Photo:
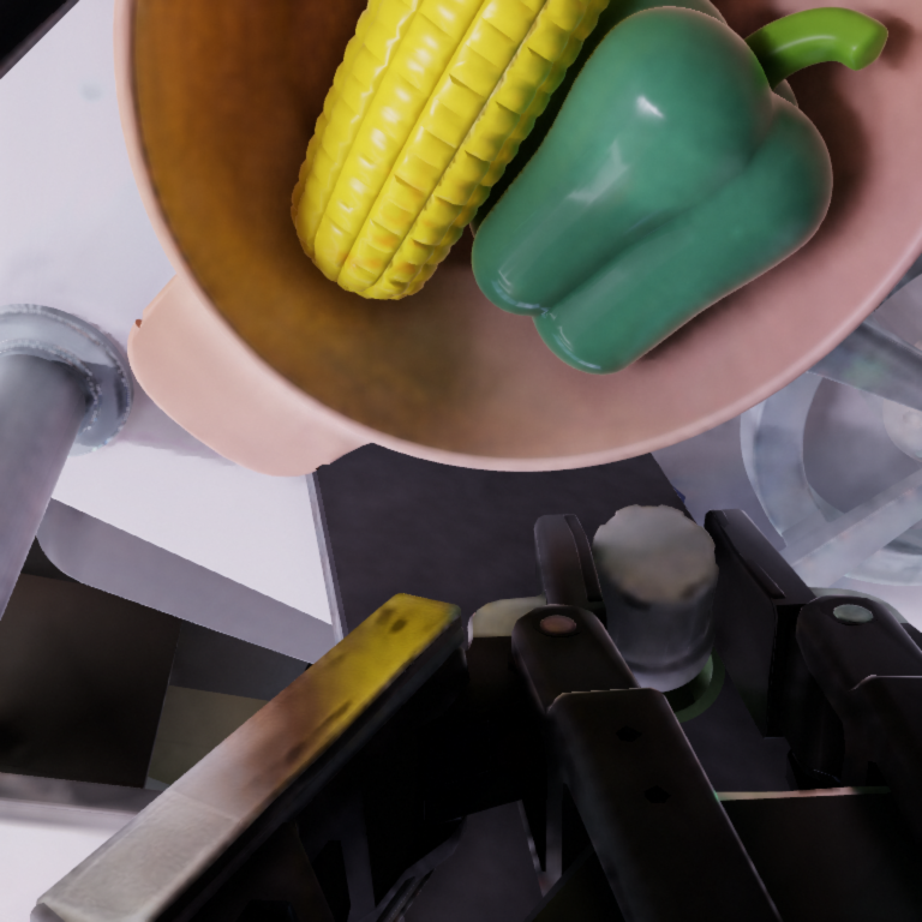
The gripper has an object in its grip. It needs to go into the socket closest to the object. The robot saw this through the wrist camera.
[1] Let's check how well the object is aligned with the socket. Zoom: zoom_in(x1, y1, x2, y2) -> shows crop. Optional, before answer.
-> zoom_in(490, 450, 890, 850)
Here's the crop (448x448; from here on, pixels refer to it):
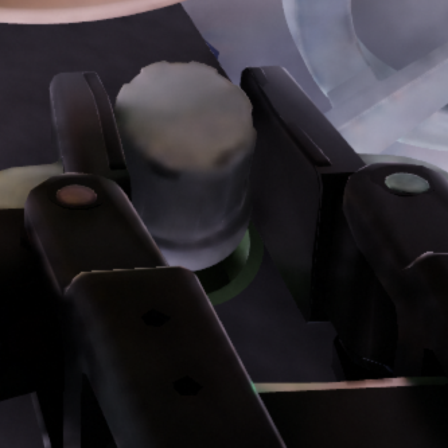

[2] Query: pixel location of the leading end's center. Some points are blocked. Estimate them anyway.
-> (169, 198)

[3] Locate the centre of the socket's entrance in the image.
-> (162, 225)

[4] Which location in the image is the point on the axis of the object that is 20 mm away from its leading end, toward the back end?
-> (182, 132)

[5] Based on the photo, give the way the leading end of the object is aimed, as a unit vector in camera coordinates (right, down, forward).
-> [0.05, 0.61, 0.79]

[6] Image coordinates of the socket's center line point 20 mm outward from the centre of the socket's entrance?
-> (182, 136)

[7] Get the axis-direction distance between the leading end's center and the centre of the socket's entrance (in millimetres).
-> 6.3 mm

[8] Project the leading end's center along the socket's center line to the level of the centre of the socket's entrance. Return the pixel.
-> (163, 225)

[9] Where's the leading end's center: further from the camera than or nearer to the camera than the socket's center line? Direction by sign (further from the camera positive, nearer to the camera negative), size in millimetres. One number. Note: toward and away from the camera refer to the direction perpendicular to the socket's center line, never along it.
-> 0.1

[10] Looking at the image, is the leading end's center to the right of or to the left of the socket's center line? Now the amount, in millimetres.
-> right, 0.1 mm

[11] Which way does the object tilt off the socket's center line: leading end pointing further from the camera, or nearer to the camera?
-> further
